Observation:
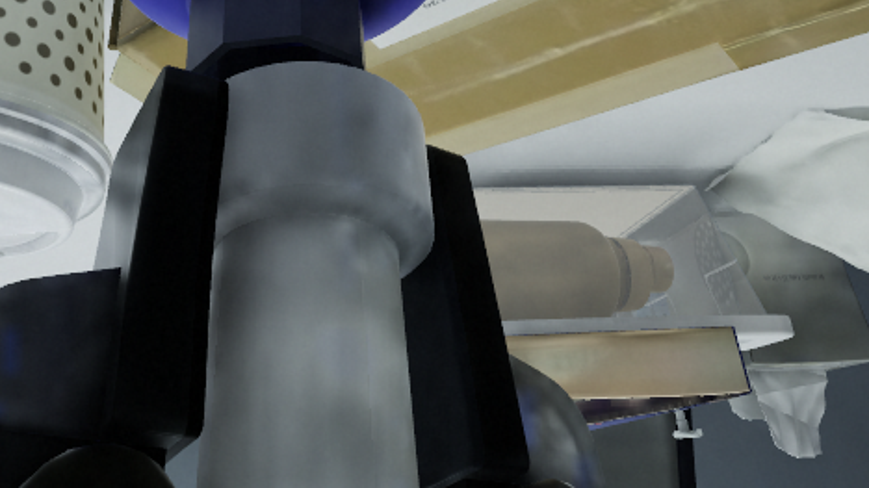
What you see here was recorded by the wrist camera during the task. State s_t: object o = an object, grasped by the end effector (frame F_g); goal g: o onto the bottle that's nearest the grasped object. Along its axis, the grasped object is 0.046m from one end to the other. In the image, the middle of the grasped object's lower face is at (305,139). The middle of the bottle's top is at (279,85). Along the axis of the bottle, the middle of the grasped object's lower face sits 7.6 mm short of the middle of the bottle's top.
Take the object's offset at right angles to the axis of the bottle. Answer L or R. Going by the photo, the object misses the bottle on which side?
R
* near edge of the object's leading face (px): (305,57)
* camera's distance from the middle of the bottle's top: 9.0 cm
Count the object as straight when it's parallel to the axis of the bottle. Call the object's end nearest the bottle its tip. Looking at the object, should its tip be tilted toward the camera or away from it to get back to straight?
toward
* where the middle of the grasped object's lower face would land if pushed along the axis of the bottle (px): (303,85)
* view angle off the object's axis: 53°
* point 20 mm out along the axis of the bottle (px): (281,239)
